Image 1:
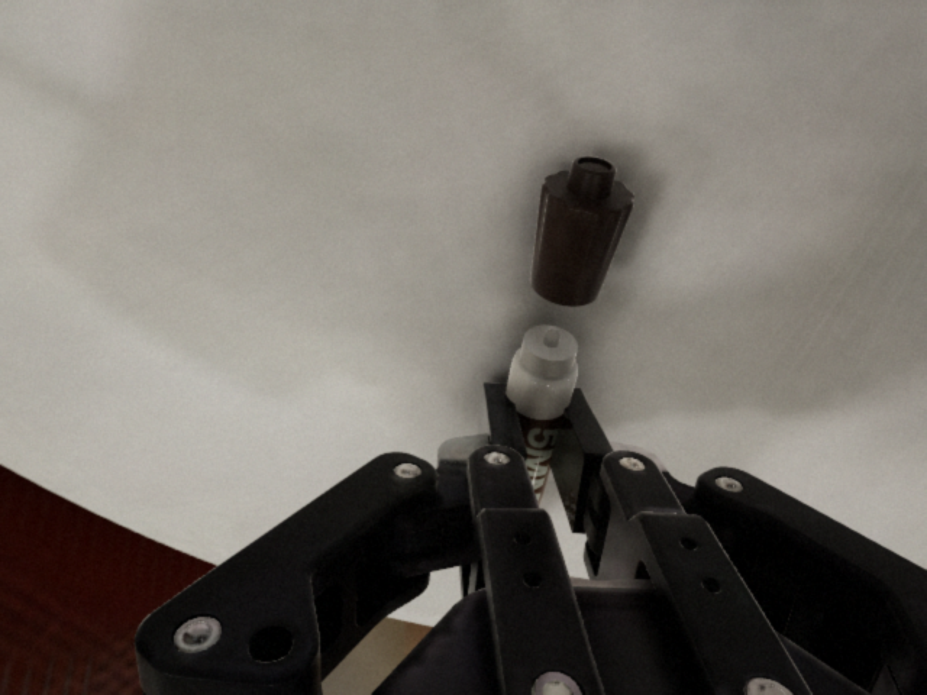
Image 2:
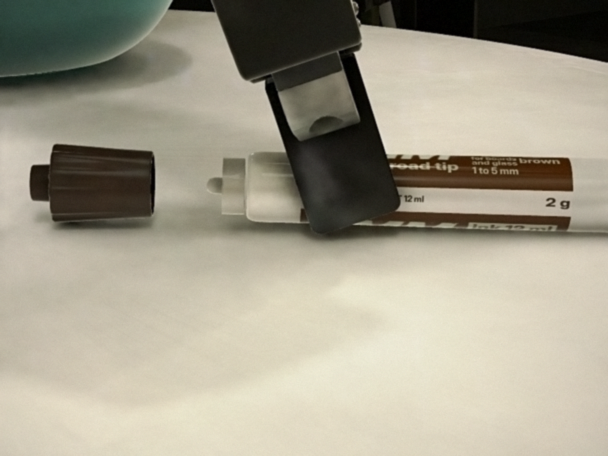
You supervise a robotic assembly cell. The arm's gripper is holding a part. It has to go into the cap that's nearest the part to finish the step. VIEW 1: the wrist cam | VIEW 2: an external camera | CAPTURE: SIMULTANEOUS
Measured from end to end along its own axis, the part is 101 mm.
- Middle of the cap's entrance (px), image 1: (564, 286)
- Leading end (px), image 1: (553, 330)
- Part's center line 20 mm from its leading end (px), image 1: (539, 389)
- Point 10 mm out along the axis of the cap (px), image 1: (555, 321)
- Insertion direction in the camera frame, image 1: [0.10, -0.76, -0.64]
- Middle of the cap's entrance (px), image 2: (152, 184)
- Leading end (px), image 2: (206, 185)
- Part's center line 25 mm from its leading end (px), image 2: (310, 188)
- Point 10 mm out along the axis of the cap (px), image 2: (194, 185)
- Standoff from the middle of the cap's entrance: 12.7 mm
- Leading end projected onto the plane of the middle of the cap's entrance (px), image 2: (152, 184)
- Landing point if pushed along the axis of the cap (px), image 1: (564, 286)

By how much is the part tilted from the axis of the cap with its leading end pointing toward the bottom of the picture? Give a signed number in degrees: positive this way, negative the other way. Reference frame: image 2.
-1

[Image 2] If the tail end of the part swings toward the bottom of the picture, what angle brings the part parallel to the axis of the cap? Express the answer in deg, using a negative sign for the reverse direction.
-1

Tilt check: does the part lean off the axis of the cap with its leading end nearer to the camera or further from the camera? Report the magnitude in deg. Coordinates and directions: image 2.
1 deg nearer

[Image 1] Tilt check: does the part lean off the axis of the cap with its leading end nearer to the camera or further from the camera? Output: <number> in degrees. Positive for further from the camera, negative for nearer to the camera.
-1
